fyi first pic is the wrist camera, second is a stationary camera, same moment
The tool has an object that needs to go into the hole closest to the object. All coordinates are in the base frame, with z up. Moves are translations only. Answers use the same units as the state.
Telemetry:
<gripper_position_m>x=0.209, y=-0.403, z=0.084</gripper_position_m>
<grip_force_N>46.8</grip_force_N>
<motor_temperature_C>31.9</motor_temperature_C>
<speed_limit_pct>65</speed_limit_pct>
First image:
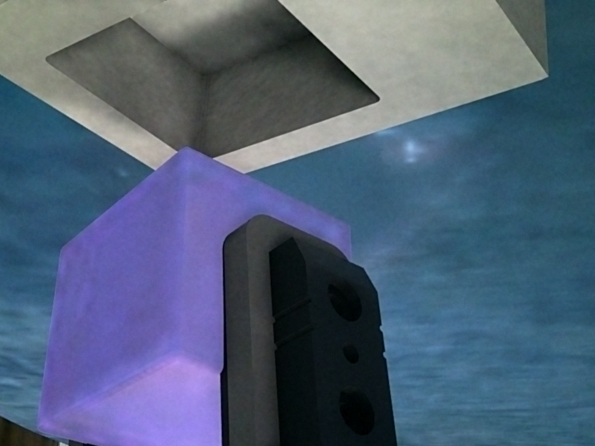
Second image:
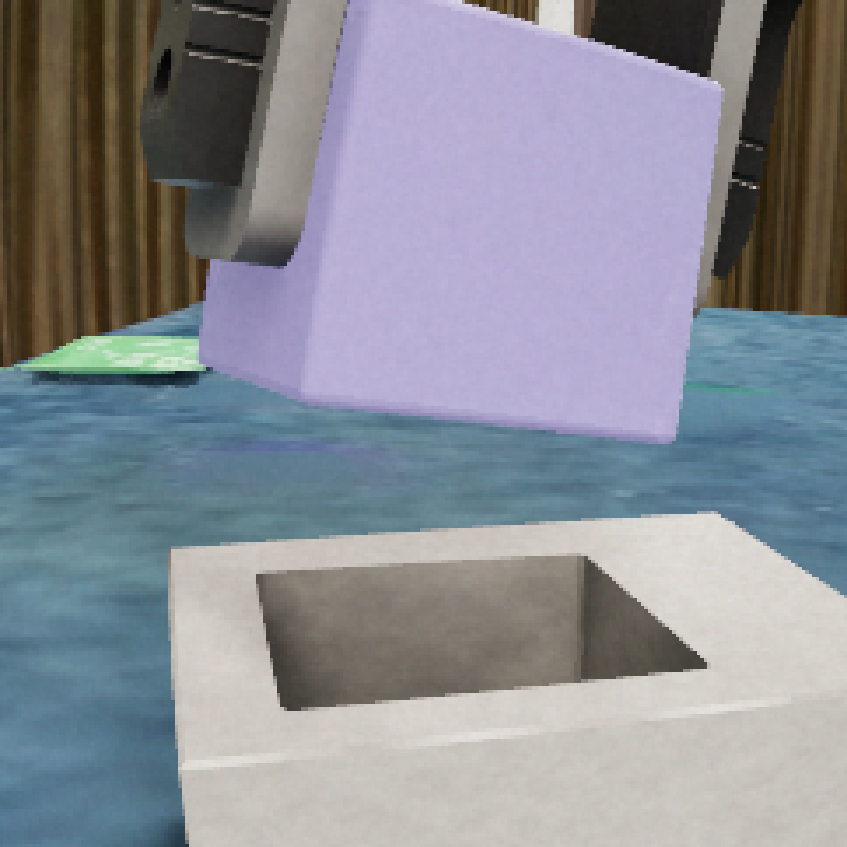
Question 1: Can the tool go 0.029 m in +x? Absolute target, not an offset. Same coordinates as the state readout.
x=0.238, y=-0.403, z=0.084
